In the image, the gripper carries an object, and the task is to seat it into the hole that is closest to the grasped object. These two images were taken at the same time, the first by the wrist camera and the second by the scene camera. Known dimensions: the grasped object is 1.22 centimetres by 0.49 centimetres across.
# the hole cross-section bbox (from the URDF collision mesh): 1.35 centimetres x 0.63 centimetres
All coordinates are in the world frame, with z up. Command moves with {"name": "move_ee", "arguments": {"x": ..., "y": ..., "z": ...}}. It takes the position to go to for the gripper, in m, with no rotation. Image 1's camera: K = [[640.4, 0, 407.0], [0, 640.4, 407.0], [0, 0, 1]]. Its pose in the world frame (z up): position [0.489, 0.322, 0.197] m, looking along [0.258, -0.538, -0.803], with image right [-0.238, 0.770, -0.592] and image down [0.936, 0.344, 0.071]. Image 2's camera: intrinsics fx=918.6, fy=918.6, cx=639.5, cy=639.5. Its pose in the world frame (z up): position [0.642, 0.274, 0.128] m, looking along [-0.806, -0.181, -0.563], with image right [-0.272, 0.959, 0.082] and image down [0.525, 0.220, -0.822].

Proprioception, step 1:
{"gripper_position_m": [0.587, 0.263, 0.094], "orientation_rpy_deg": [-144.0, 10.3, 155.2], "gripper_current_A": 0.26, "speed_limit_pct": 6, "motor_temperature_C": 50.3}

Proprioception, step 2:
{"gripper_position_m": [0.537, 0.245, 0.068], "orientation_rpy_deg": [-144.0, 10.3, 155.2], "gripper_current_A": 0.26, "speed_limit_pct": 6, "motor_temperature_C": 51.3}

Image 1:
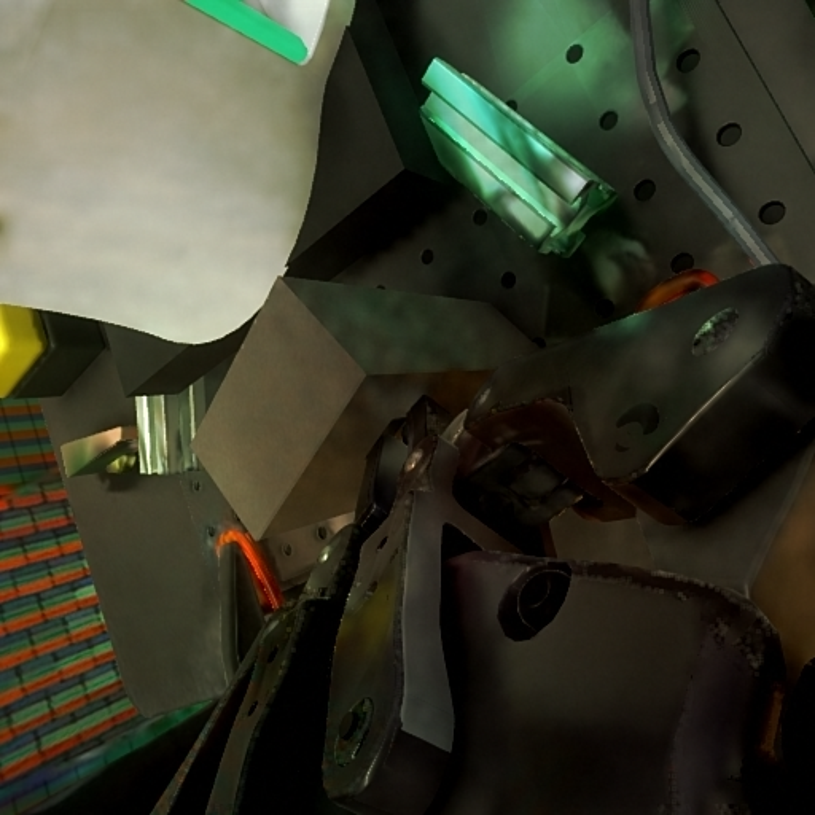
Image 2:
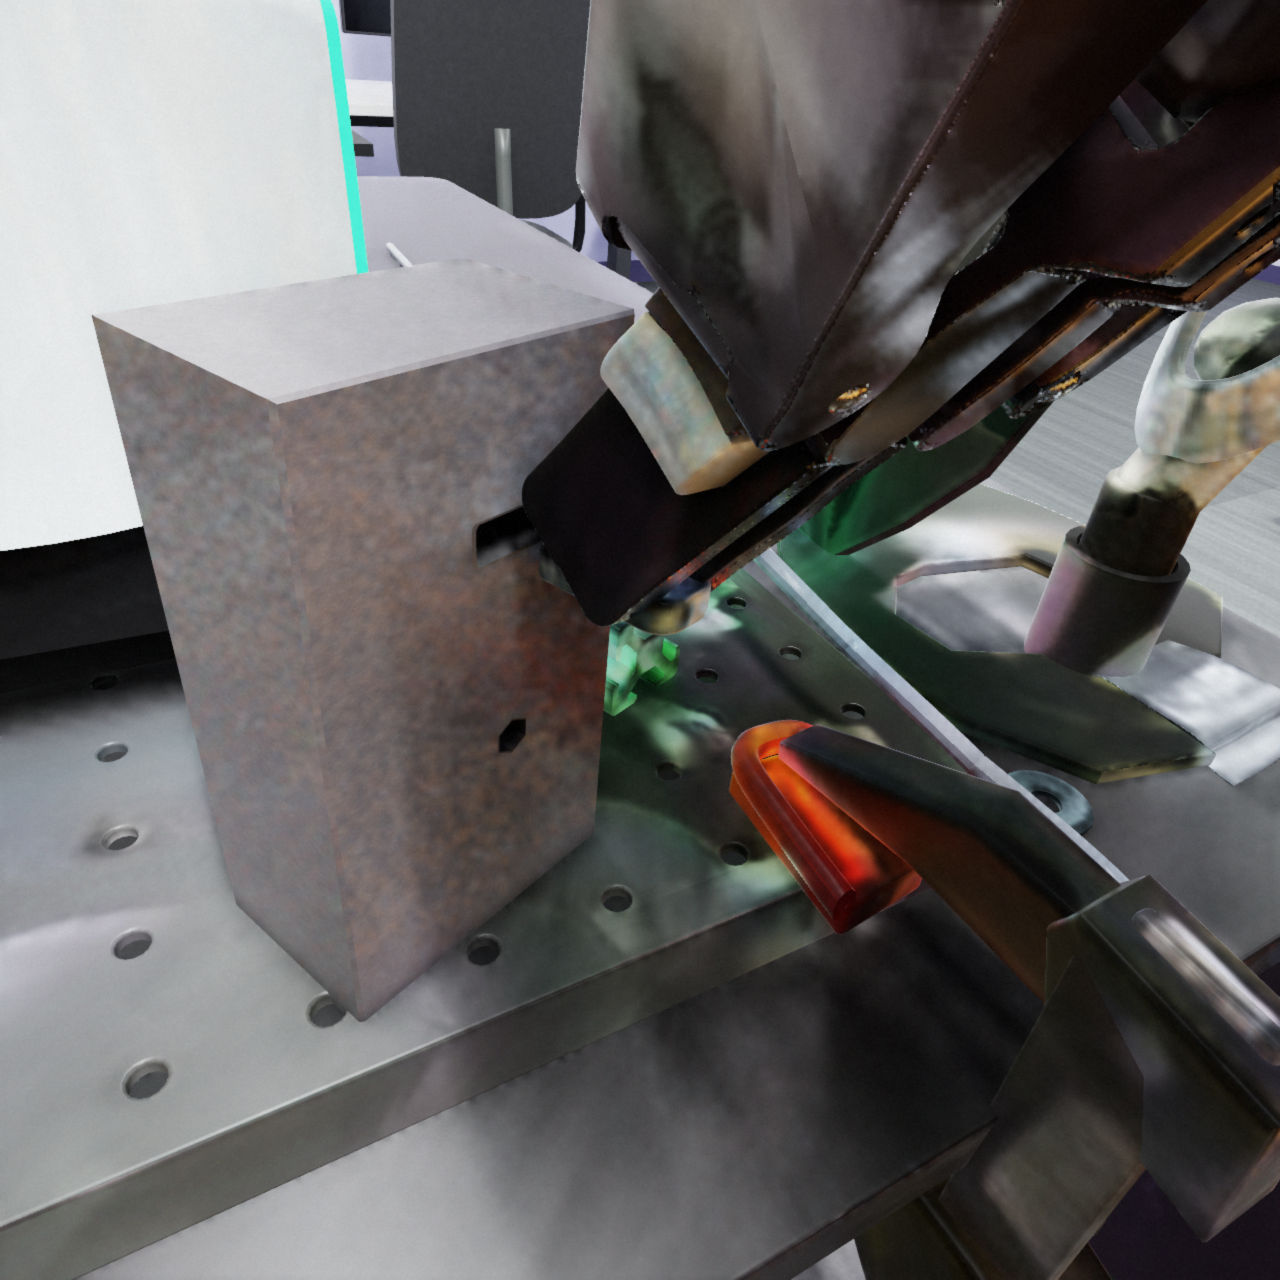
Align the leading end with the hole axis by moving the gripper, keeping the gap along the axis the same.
{"name": "move_ee", "arguments": {"x": 0.544, "y": 0.242, "z": 0.073}}

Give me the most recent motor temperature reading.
51.3 C

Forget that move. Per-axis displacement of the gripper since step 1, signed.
[-0.050, -0.018, -0.026]
